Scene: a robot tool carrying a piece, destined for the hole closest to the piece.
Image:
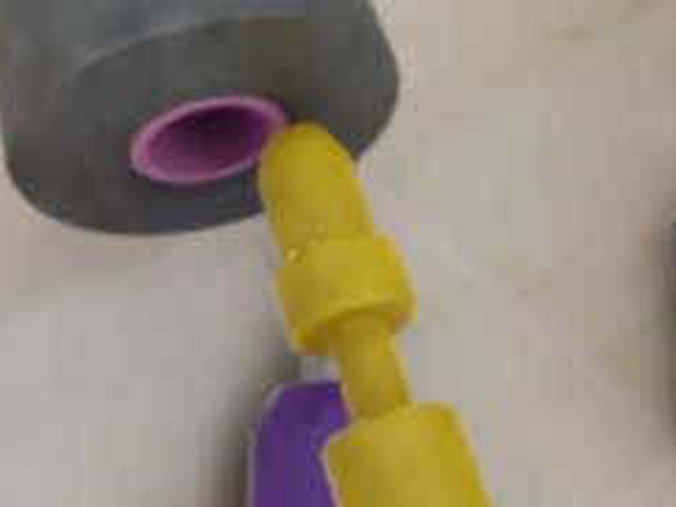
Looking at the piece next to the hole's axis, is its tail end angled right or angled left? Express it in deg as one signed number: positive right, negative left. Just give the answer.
-0.3

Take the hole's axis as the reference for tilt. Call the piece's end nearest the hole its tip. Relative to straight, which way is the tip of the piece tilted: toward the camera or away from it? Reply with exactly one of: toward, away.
away

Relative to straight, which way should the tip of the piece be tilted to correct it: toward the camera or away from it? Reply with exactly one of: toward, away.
toward

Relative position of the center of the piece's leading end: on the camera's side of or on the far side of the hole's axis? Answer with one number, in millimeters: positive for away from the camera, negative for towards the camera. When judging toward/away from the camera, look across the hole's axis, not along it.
-0.9

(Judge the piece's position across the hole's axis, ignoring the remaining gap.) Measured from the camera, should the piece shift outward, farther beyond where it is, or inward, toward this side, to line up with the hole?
Outward

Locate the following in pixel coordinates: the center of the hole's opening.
(208, 142)

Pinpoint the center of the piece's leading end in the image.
(294, 141)

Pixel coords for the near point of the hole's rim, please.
(197, 110)

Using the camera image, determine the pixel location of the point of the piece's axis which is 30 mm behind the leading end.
(406, 488)

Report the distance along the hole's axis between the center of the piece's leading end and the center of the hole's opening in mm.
2.7 mm

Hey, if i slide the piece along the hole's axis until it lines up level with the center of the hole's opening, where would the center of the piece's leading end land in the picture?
(285, 114)
